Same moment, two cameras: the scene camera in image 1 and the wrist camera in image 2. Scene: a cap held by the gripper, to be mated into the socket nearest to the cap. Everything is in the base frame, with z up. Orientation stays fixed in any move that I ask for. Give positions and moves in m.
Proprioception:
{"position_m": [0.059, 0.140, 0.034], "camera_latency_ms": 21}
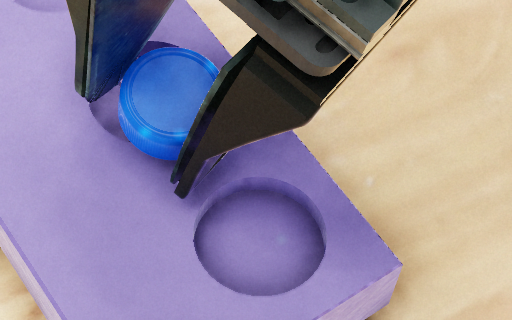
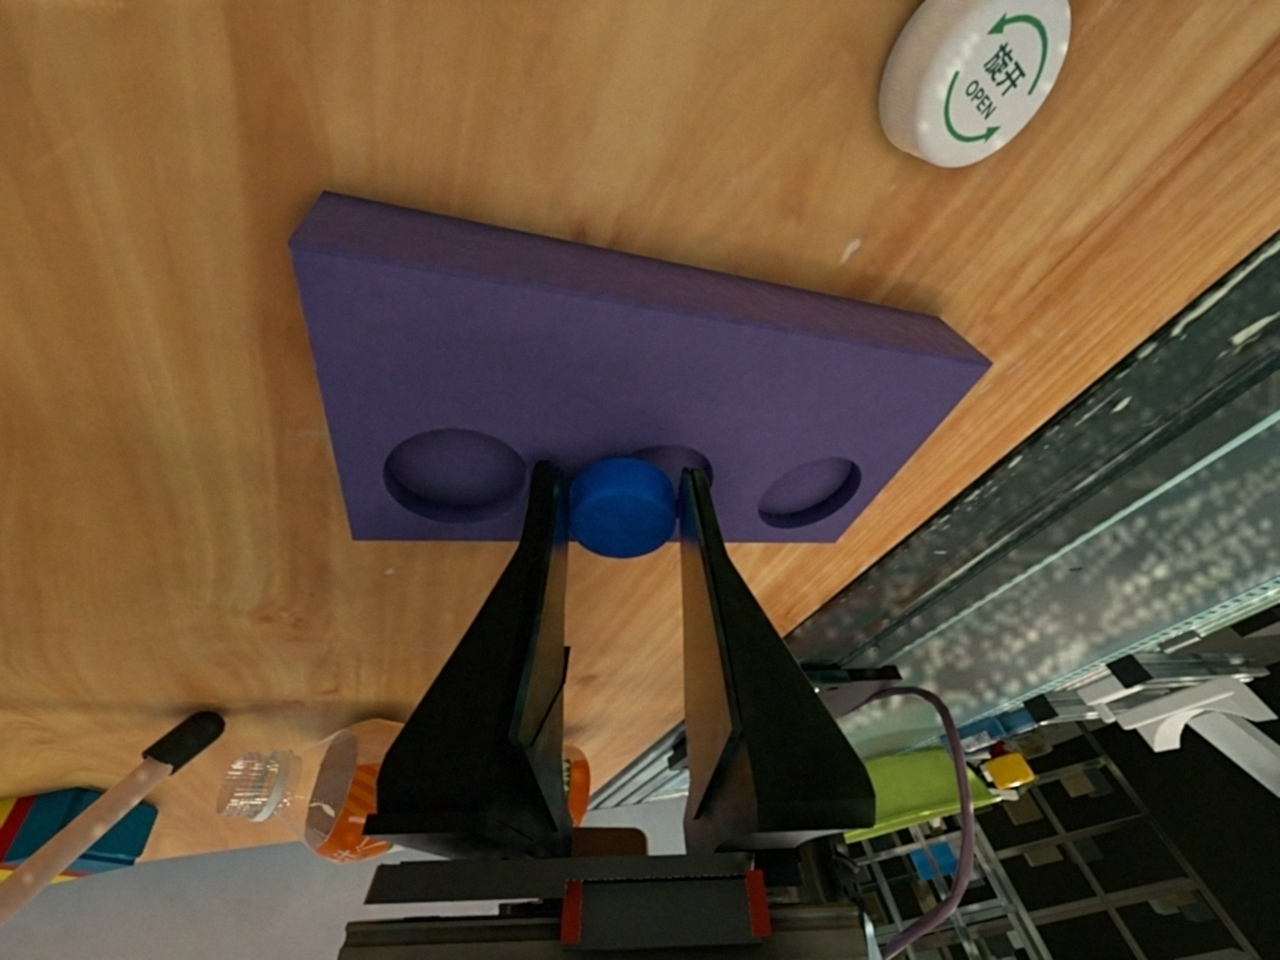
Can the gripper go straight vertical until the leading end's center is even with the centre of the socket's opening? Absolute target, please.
[0.059, 0.140, 0.031]
